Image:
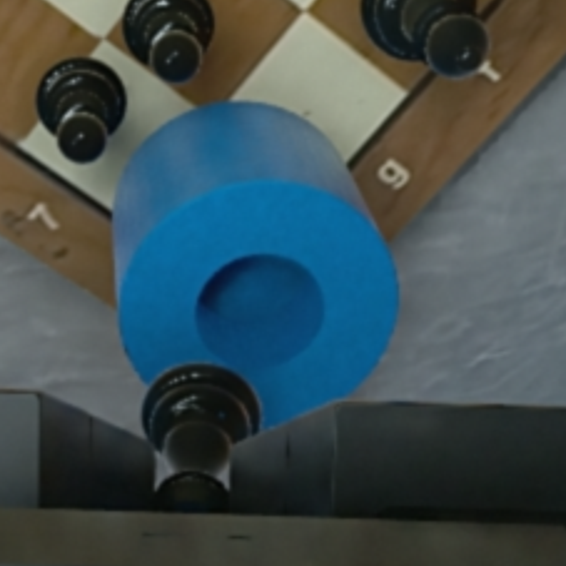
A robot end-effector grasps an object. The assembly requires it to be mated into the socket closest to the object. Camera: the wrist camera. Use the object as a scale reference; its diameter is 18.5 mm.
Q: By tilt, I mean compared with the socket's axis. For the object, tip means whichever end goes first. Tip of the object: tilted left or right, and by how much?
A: Right by 8.6°

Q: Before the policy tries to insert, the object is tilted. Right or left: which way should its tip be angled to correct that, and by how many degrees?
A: Left, 8.6 degrees

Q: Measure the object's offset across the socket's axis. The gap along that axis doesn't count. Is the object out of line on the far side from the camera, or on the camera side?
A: On the far side from the camera, 4.2 mm.

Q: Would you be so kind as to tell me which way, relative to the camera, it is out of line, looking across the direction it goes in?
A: Away from the camera

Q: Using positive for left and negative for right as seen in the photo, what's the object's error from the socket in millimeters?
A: +12.2 mm

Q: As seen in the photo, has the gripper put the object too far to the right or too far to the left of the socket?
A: It has put it too far to the left.
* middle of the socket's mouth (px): (259, 312)
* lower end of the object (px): (201, 409)
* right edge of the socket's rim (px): (324, 298)
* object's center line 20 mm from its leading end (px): (193, 491)
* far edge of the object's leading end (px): (213, 457)
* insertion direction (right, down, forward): [-0.07, -0.45, 0.89]
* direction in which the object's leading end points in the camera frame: [0.07, -0.49, 0.87]
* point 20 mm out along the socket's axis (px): (277, 375)
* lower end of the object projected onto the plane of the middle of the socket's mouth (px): (192, 349)
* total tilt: 8.6°
